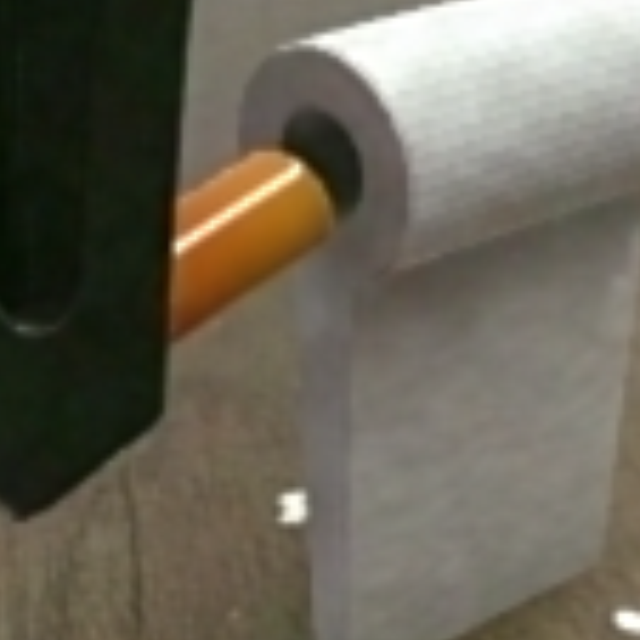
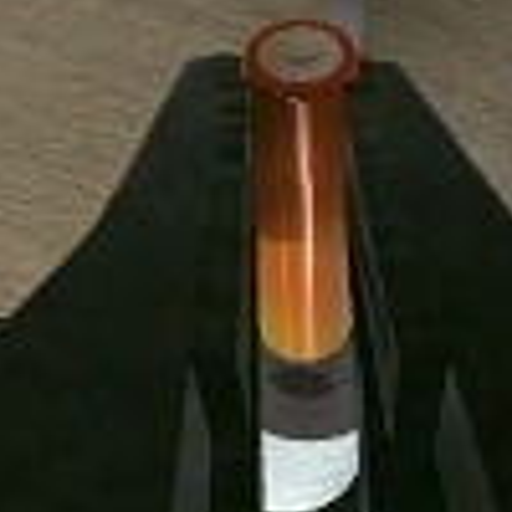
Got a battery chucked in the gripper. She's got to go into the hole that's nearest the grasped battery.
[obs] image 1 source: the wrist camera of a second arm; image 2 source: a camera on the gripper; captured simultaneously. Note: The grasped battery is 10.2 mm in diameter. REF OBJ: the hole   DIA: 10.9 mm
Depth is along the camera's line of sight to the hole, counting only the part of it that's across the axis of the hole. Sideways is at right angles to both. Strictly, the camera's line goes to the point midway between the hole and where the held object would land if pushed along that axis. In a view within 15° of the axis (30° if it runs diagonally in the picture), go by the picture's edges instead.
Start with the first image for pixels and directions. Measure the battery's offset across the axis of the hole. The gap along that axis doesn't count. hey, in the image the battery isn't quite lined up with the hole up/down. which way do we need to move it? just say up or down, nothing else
up
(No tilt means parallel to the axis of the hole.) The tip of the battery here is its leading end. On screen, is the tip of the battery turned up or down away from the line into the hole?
up
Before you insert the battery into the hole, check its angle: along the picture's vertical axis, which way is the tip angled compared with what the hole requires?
Up
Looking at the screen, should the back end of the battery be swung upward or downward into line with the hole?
upward
